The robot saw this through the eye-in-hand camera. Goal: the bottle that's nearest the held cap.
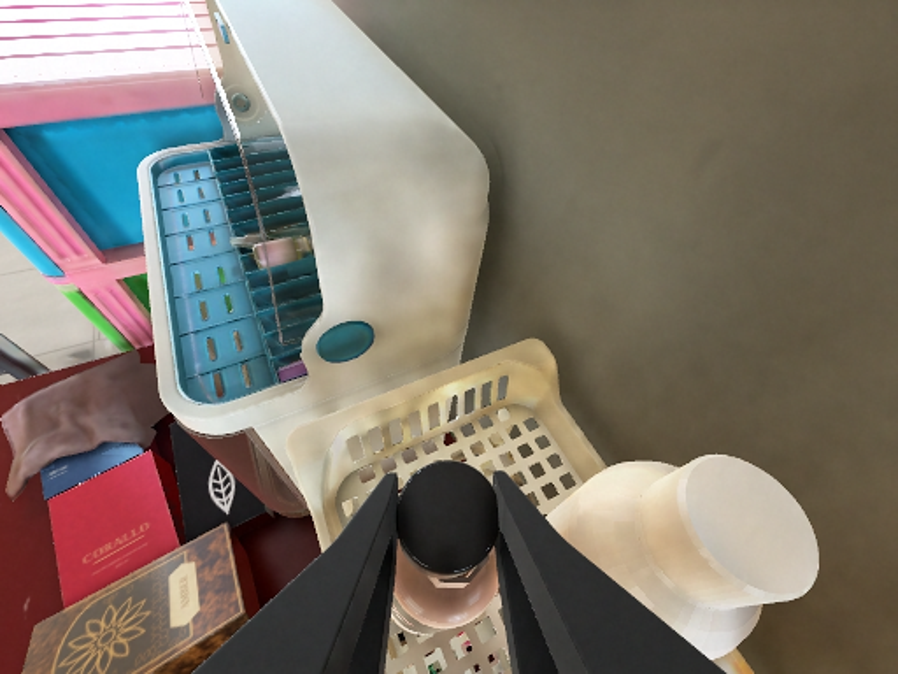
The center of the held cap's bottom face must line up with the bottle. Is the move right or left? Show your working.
Leading end at (443, 524), bottle at (455, 543)
Gap along the axis ≈ 8.6 mm
Pushed straight on, it lands at (441, 531)
Its miss has a component of 13.7 px left
Scale that way ≈ 3.28 px/mm
Offset = 13.7 / 3.28 = 4.2 mm
Answer: right
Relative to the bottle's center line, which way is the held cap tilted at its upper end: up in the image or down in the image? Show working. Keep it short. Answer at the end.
Leading end at (443, 524)
10 mm back along its center line: (444, 519)
If it were straight, that would be at (446, 516)
The difference has a component of 3.1 px down in the image
At about 4.04 px/mm, that's 3.1 / 4.04 = 0.8 mm
Its upper end leans asin(0.8 / 10) = 5° that way, so its leading end points up in the image
Answer: down
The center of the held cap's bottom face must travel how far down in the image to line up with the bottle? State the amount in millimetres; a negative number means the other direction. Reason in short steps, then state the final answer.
Leading end at (443, 524), bottle at (455, 543)
Gap along the axis ≈ 8.6 mm
Pushed straight on, it lands at (441, 531)
Its miss has a component of 11.8 px up in the image
Scale that way ≈ 3.65 px/mm
Offset = 11.8 / 3.65 = 3.2 mm
Answer: 3.2
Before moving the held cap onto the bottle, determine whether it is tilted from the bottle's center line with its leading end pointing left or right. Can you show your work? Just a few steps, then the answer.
Leading end at (443, 524)
10 mm back along its center line: (444, 519)
If it were straight, that would be at (446, 516)
The difference has a component of 2.5 px left
At about 3.73 px/mm, that's 2.5 / 3.73 = 0.7 mm
Its upper end leans asin(0.7 / 10) = 4° that way, so its leading end points right
Answer: right
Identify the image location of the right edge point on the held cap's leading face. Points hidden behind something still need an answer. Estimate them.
(489, 525)
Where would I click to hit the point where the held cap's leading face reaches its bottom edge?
(443, 579)
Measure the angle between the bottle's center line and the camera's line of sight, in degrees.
11°
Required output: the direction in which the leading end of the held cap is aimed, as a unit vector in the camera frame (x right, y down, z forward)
[-0.02, 0.54, 0.84]
